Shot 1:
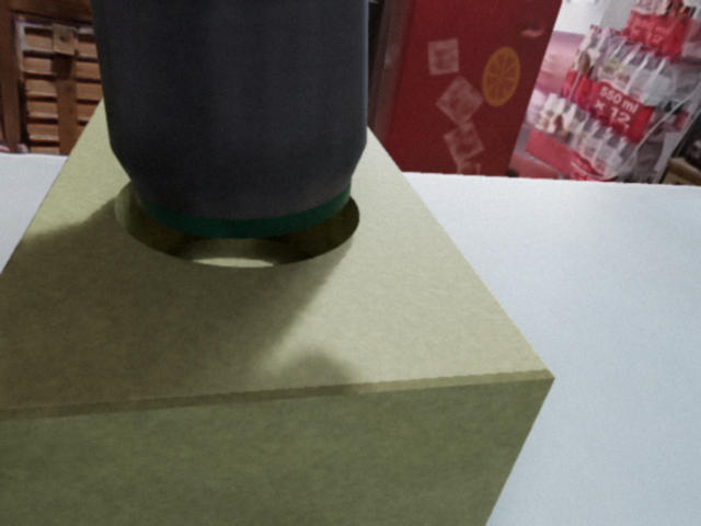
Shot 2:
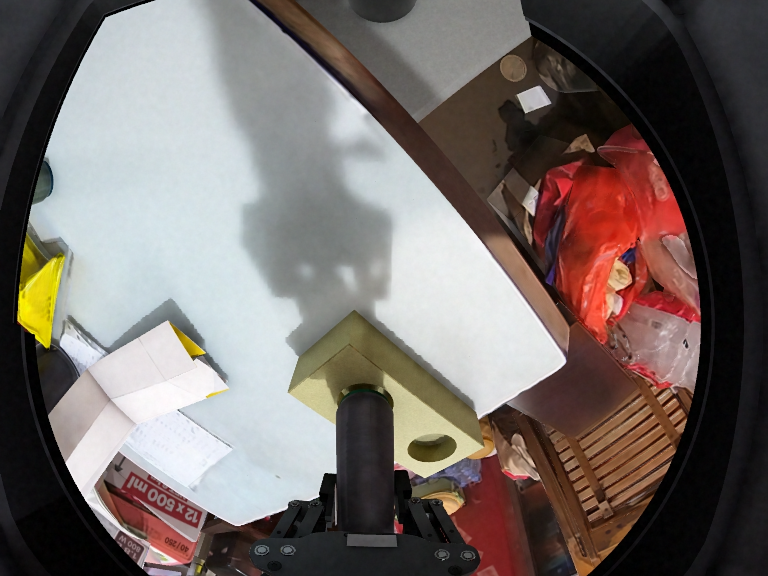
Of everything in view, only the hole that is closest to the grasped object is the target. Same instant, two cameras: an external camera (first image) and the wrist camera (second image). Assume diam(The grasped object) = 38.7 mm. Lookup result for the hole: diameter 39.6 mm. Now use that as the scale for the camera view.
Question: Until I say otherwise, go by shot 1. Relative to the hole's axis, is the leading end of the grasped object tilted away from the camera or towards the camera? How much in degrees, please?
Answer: 0 deg

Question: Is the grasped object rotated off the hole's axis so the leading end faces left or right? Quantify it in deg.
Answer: right, 5 deg
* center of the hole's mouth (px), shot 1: (243, 202)
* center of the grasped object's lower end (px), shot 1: (247, 185)
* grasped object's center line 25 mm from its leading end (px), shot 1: (236, 21)
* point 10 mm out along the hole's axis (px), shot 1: (244, 145)
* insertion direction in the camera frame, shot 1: [-0.13, 0.84, 0.53]
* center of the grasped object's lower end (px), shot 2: (364, 407)
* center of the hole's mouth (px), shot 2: (365, 403)
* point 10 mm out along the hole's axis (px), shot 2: (364, 414)
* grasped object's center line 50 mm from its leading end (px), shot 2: (365, 464)
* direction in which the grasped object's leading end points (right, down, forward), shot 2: [-0.05, -0.40, 0.91]
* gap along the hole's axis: 3 mm
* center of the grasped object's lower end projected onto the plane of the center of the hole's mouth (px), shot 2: (364, 404)
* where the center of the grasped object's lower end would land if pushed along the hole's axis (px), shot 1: (246, 201)

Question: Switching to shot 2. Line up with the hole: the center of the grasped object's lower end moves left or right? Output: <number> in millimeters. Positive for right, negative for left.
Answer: 0
